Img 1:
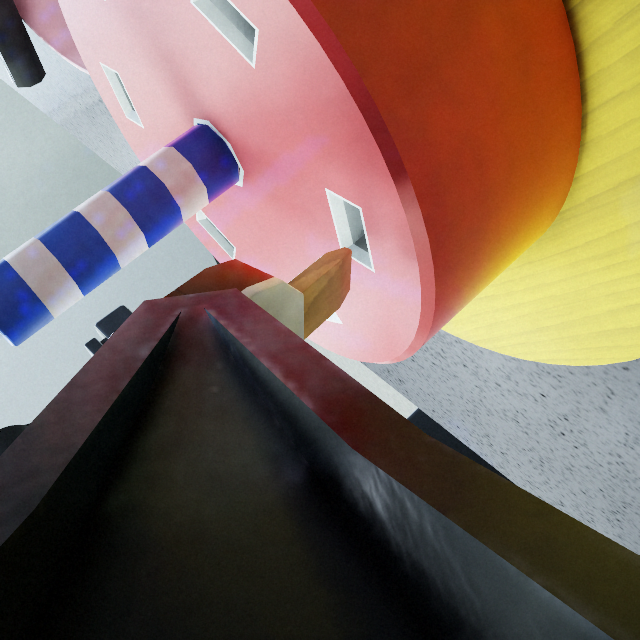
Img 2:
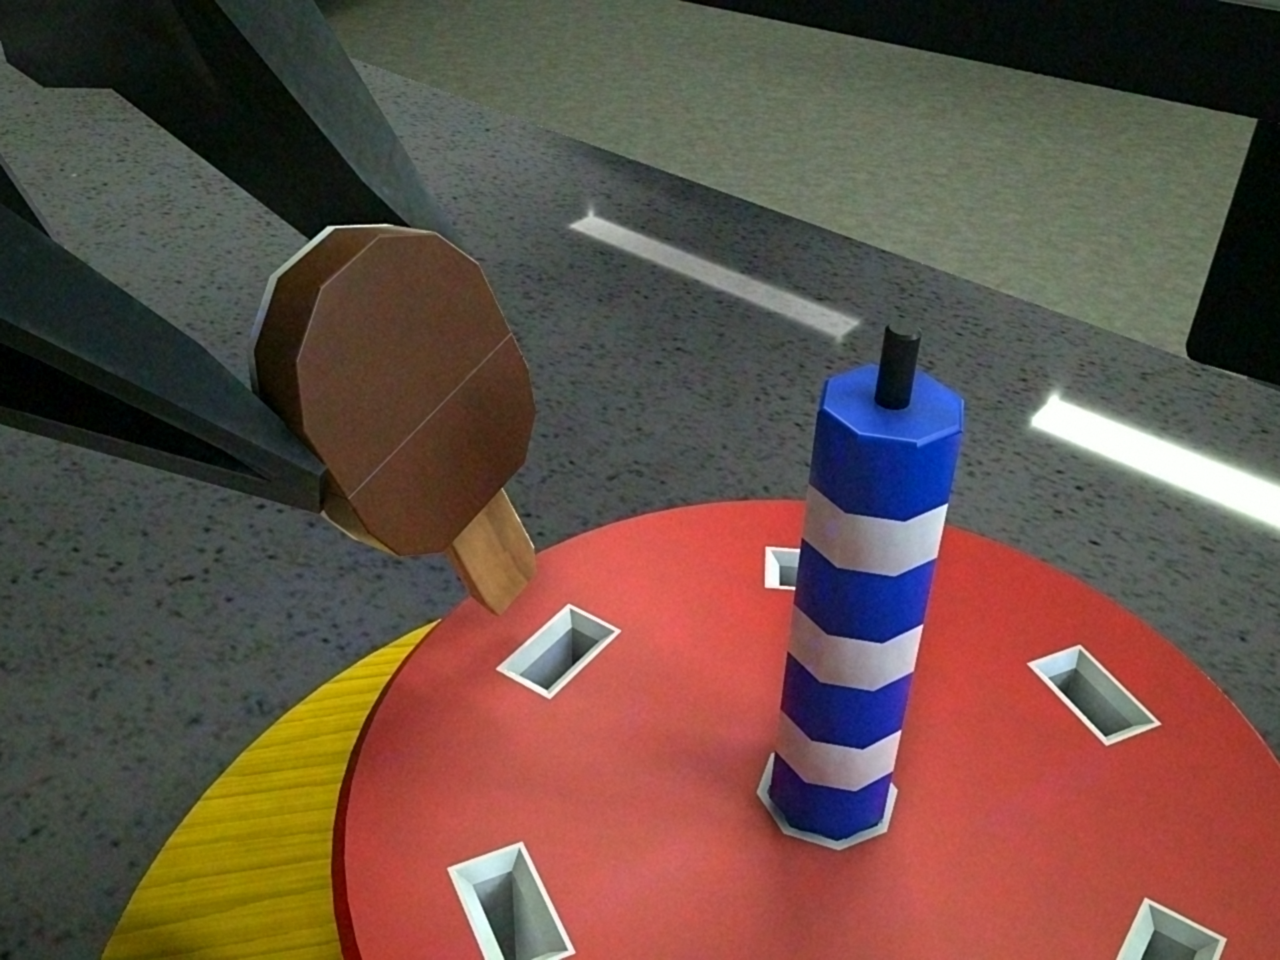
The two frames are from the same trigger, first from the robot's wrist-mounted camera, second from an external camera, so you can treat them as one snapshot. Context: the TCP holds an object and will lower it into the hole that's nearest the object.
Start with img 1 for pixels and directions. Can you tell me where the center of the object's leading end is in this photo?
[347, 268]
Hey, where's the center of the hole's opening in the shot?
[350, 231]
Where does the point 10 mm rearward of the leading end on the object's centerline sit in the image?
[307, 302]
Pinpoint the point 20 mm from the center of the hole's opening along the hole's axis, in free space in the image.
[254, 308]
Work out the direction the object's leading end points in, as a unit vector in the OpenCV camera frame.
[0.58, -0.52, 0.62]
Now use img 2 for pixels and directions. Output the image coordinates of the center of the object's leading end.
[515, 593]
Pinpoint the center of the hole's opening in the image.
[559, 649]
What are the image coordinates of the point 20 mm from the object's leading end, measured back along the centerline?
[446, 473]
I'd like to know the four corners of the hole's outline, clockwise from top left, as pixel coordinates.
[508, 667], [570, 612], [609, 631], [548, 689]
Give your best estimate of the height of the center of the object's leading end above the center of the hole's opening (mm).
6.2
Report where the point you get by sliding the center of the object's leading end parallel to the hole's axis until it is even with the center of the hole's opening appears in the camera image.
[516, 632]
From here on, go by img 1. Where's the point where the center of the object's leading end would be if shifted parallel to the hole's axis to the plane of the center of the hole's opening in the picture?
[376, 243]
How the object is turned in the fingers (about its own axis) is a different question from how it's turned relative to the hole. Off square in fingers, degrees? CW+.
+2°
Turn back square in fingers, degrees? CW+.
-2°
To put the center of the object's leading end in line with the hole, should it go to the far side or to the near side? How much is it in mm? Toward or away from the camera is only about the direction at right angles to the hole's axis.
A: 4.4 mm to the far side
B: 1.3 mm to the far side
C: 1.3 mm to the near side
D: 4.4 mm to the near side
A
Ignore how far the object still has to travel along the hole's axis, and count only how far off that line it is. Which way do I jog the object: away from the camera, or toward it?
away
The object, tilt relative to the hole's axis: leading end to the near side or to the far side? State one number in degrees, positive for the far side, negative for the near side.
20
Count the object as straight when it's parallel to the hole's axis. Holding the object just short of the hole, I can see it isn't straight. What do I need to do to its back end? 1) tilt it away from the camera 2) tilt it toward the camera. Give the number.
1
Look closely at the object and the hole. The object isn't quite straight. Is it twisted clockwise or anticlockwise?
clockwise
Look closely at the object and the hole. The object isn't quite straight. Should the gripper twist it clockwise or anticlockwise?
anticlockwise
